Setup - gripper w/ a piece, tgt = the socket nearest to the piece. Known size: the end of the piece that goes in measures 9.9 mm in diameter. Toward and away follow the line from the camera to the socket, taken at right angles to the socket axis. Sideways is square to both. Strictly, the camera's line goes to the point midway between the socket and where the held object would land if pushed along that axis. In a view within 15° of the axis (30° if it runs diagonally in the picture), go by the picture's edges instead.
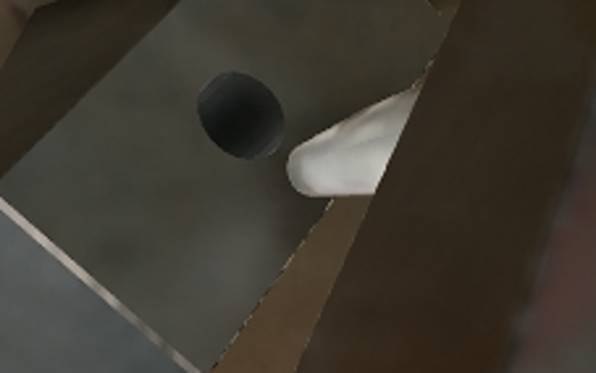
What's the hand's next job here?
Swing the piece's rear end 11° up in the image and 14° away from the camera, pivoting on its leading end. Shift the piece 9.7 mm up in the image. Then guide it straight in.
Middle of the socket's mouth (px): (242, 115)
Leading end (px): (311, 169)
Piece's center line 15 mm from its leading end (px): (380, 149)
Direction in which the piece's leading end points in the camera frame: [-0.61, 0.26, 0.75]
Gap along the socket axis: 2.2 mm
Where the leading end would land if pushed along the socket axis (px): (301, 177)
